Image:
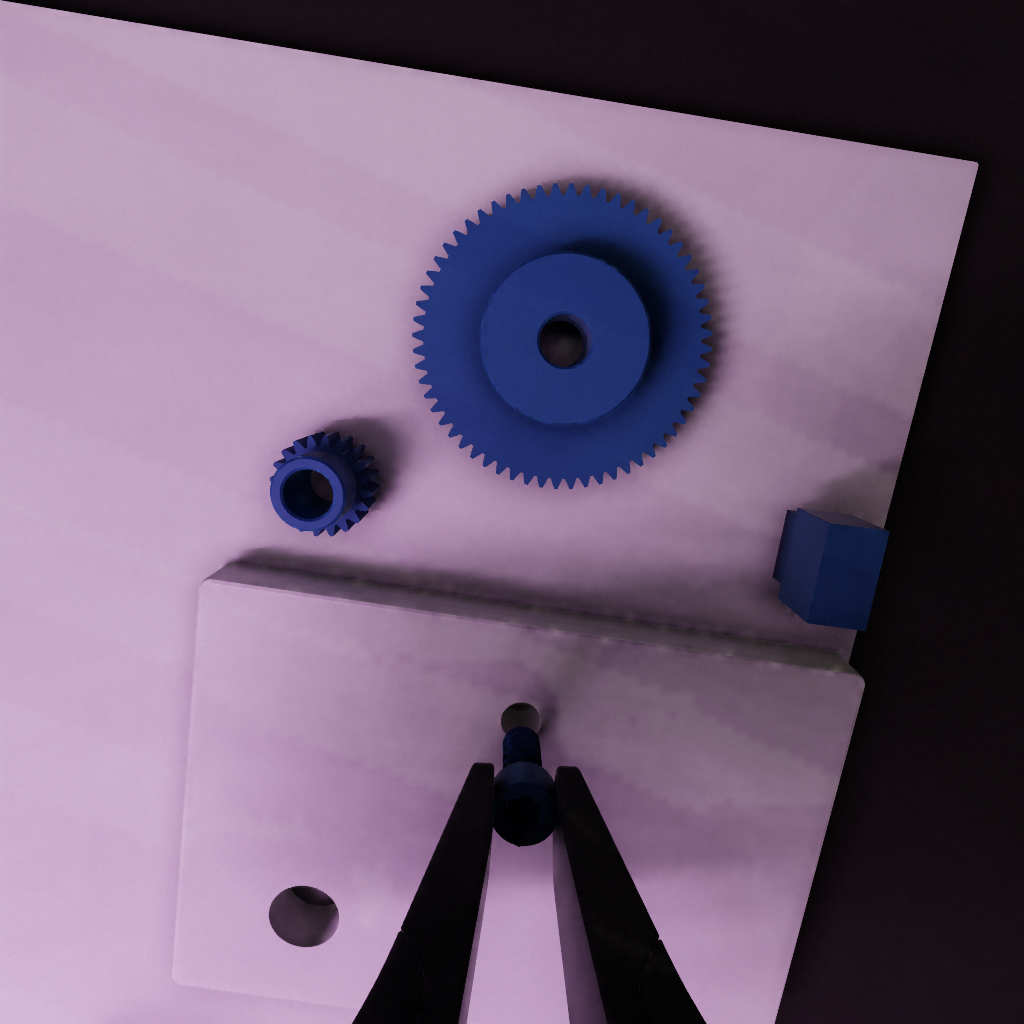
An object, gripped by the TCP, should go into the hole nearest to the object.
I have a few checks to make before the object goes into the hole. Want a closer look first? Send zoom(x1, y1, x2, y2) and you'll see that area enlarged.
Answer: zoom(420, 690, 590, 860)
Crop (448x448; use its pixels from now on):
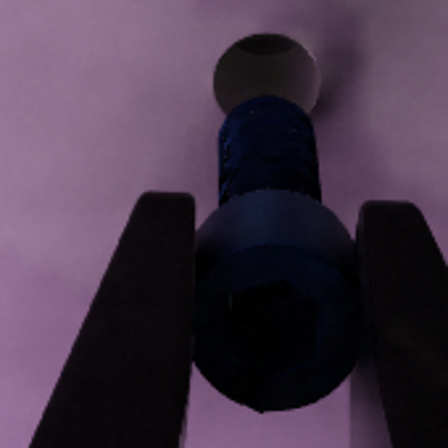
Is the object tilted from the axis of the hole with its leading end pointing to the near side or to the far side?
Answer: Far side
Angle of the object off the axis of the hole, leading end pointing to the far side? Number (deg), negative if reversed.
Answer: 3.0
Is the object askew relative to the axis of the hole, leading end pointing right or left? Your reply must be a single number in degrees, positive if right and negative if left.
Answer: -0.5
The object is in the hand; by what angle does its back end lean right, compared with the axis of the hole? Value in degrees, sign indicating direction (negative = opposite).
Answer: 0.5
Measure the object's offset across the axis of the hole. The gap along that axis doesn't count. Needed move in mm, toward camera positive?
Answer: 3.0 mm
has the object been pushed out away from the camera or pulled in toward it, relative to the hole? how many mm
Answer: pushed out away from the camera, 3.0 mm
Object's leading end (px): [266, 138]
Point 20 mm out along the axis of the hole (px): [268, 210]
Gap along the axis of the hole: 4.0 mm
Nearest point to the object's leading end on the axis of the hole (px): [267, 106]
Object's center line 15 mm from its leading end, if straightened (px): [267, 238]
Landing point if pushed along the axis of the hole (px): [266, 115]
